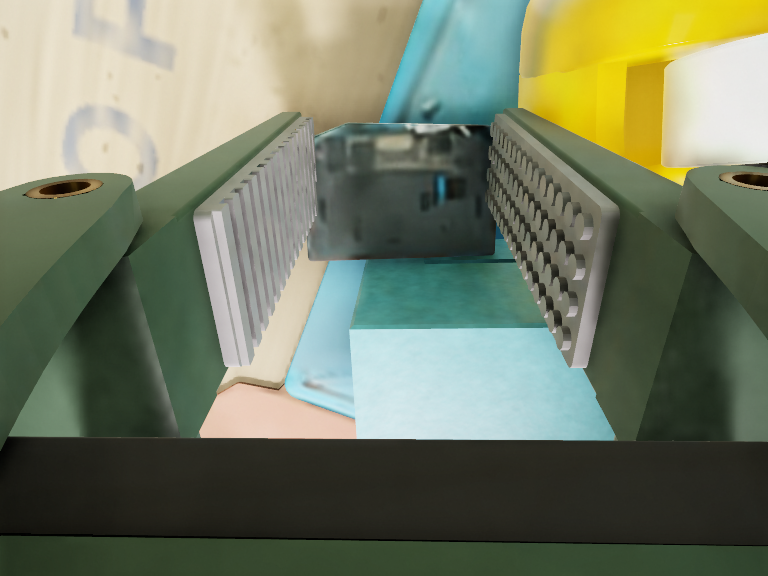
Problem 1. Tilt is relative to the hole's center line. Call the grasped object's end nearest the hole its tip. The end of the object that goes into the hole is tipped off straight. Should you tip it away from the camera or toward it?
away

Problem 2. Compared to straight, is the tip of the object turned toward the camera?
Yes

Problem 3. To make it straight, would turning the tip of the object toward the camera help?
No

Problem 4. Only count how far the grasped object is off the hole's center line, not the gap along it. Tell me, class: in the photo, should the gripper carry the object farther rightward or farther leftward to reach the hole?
It should carry it farther rightward.
